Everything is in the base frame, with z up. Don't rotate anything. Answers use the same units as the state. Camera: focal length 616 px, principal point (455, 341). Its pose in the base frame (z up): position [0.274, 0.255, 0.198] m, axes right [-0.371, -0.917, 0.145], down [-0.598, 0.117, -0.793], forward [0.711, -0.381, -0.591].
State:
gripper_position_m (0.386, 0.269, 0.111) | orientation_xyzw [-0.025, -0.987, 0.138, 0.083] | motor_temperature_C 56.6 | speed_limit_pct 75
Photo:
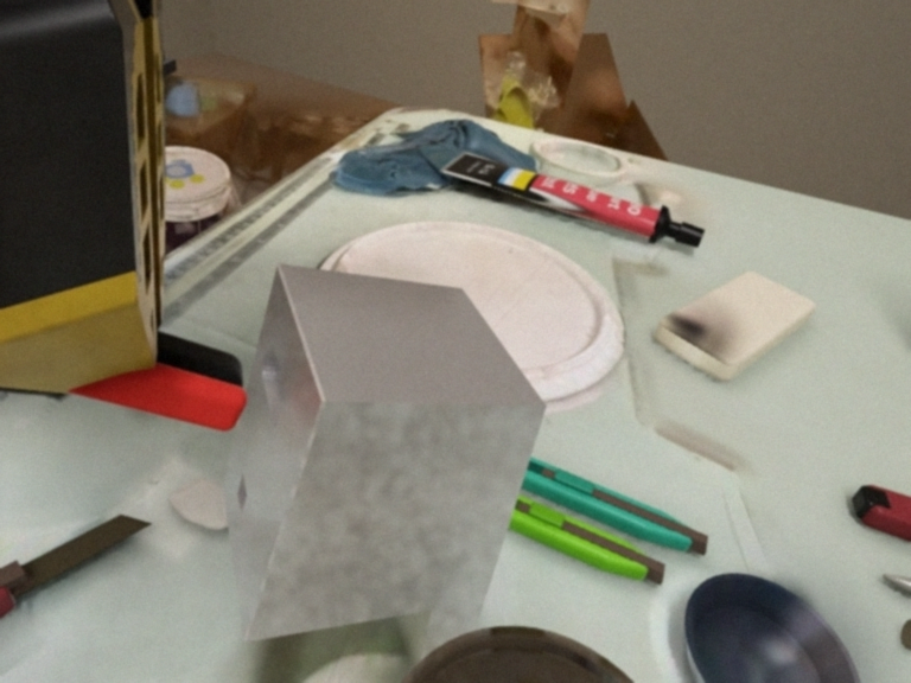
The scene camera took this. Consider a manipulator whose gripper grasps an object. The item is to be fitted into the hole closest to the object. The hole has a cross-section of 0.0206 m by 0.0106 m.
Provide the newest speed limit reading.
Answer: 75%
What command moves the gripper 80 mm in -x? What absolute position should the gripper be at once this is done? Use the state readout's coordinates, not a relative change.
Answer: (0.306, 0.269, 0.111)
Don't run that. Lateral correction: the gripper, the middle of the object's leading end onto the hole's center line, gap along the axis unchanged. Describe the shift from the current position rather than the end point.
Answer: (0.002, -0.001, 0.002)
